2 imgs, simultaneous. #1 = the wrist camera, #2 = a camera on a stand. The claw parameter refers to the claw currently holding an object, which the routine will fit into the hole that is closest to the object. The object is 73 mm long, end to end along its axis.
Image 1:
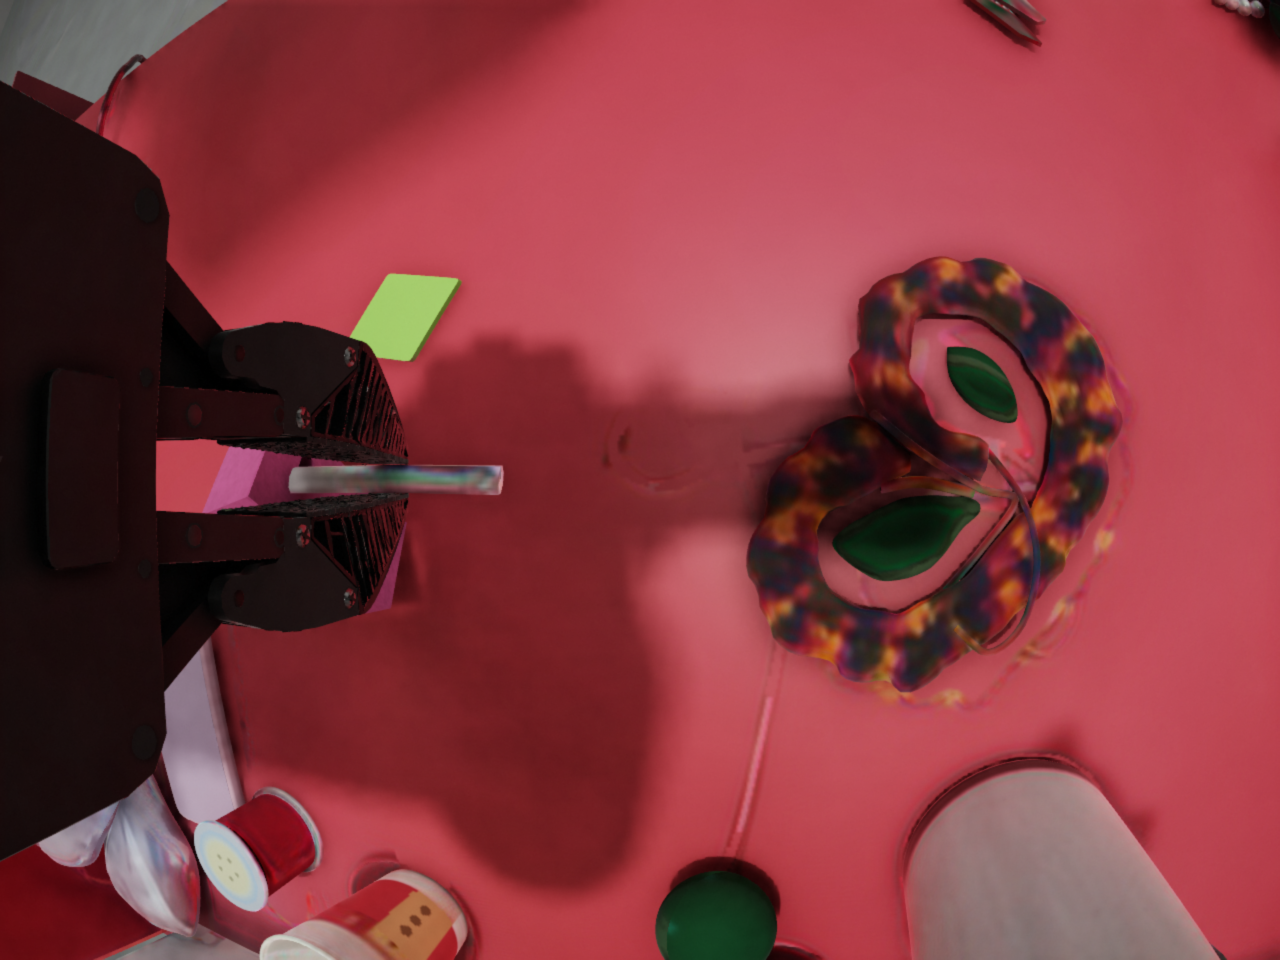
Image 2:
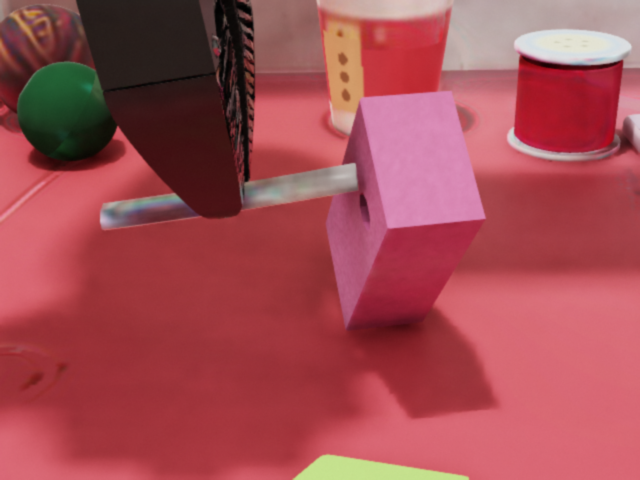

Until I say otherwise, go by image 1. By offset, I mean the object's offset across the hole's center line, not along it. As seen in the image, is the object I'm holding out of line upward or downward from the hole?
downward

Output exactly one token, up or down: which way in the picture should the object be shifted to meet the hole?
up

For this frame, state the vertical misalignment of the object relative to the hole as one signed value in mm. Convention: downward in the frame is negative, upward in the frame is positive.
-0.8 mm

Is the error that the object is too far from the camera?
No

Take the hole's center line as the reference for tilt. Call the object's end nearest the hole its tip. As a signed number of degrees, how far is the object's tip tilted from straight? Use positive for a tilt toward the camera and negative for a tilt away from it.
+7°

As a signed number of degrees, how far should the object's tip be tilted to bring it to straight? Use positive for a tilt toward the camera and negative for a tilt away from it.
-7°

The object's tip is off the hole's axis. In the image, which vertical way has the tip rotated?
Up
